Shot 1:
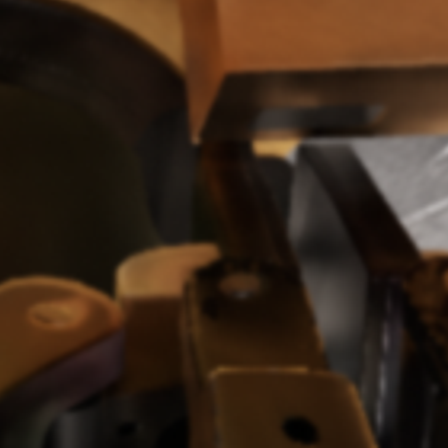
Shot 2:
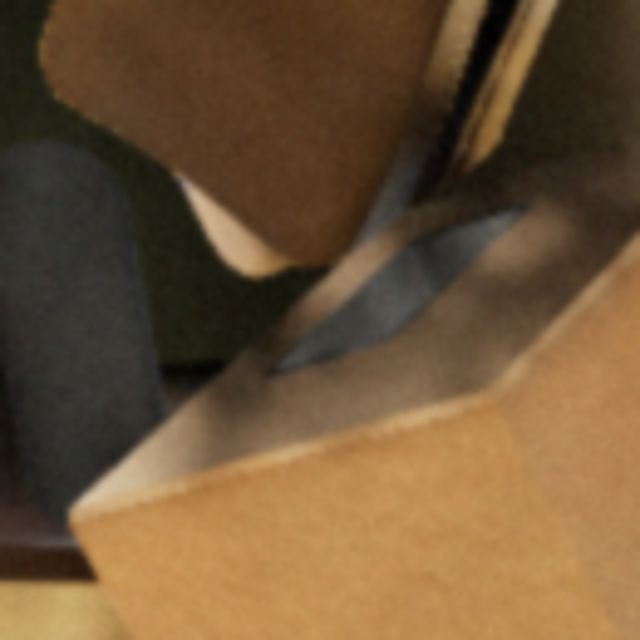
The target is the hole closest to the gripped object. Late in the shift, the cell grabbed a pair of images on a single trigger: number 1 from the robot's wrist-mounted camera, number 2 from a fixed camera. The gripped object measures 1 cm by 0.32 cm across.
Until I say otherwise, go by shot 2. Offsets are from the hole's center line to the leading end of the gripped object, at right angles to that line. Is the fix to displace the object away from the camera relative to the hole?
No
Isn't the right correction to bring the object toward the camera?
Yes
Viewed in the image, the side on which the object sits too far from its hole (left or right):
Left
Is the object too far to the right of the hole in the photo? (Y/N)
N
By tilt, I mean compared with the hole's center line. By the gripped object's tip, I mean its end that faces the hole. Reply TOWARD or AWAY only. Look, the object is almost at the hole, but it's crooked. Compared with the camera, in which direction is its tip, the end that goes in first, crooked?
TOWARD
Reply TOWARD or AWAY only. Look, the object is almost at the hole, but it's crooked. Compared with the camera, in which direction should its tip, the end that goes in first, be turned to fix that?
AWAY
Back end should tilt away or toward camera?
toward
